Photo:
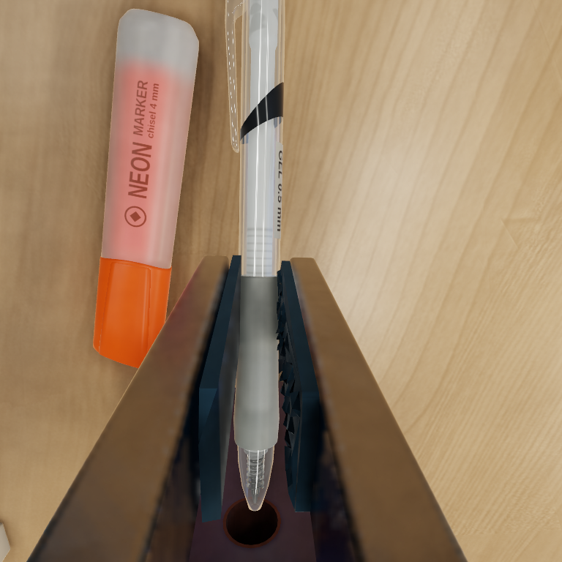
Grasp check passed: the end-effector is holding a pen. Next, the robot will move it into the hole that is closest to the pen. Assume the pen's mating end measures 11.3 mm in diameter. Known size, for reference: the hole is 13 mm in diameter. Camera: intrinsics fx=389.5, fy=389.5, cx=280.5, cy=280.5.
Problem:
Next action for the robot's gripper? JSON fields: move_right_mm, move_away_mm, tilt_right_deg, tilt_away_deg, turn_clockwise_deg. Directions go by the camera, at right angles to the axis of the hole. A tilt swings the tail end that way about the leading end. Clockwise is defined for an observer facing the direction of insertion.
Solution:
{"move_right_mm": -0.7, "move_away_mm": -2.1, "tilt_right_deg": 0, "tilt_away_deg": -13, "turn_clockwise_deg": 0}
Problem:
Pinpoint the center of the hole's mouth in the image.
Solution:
[252, 520]
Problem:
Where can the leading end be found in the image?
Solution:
[254, 506]
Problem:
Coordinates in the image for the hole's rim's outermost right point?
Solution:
[277, 519]
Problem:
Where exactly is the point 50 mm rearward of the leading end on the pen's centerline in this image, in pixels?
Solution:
[257, 312]
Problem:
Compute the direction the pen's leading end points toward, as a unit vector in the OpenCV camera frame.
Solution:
[-0.02, 1.00, 0.07]
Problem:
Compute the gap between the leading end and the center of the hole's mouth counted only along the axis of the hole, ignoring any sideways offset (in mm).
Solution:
2.1 mm
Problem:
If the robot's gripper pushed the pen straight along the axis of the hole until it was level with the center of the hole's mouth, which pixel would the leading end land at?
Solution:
[254, 513]
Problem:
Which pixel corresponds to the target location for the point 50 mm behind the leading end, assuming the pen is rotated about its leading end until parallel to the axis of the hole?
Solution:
[257, 326]
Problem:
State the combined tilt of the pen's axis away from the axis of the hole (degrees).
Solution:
13.1 degrees
